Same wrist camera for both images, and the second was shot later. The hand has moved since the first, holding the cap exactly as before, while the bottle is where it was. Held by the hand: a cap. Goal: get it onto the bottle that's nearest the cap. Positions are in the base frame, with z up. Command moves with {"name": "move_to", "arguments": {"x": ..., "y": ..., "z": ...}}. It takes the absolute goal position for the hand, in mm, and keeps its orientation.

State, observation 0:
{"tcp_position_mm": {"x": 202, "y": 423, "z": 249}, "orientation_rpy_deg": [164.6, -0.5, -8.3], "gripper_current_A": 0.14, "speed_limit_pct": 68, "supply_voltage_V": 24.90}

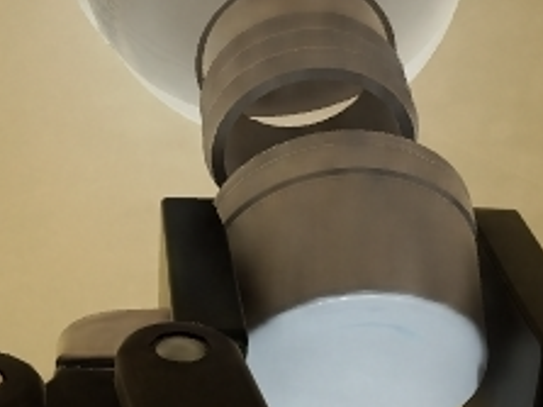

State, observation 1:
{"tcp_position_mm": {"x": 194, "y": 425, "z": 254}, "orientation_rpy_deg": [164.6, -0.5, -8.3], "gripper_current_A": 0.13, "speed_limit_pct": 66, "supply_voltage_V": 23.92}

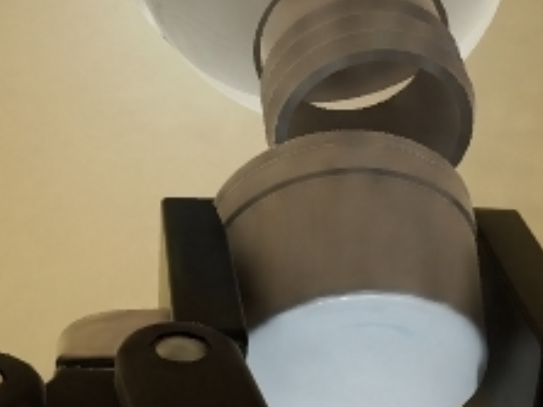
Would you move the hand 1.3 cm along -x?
{"name": "move_to", "arguments": {"x": 181, "y": 425, "z": 254}}

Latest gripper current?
0.13 A
